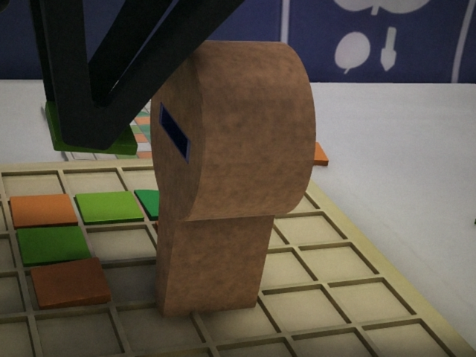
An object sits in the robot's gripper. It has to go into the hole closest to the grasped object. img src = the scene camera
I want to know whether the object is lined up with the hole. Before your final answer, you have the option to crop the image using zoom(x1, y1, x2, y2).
zoom(20, 30, 210, 220)
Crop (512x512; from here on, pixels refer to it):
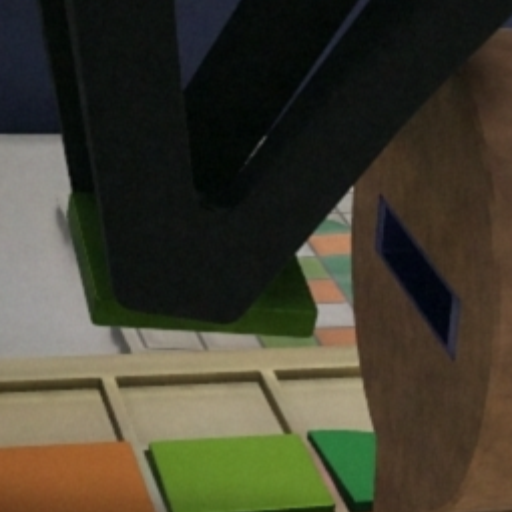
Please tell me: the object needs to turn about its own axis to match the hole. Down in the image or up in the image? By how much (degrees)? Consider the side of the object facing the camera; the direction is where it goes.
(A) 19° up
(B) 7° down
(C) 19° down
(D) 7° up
D
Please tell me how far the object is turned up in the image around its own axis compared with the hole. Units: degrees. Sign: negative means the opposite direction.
-7
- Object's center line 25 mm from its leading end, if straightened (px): (88, 275)
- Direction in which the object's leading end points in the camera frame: [0.91, 0.06, 0.40]
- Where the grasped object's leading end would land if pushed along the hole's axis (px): (408, 267)
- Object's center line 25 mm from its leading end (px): (90, 253)
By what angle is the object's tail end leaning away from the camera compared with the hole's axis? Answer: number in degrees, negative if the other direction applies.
-2
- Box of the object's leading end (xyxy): [272, 206, 320, 339]
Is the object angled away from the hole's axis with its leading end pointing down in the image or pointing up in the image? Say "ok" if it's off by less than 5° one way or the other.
Down
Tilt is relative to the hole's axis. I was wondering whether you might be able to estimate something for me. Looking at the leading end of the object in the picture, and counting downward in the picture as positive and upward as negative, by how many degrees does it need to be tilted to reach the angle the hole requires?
-6°
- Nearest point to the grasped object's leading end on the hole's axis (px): (301, 276)
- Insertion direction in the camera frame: [0.93, -0.05, 0.37]
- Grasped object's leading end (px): (295, 270)
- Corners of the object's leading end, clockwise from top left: (278, 206), (320, 312), (313, 339), (272, 231)
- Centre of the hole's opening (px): (415, 273)
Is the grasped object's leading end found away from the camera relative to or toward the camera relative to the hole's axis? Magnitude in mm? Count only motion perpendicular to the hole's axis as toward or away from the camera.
Away, 2.8 mm
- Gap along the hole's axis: 14.5 mm
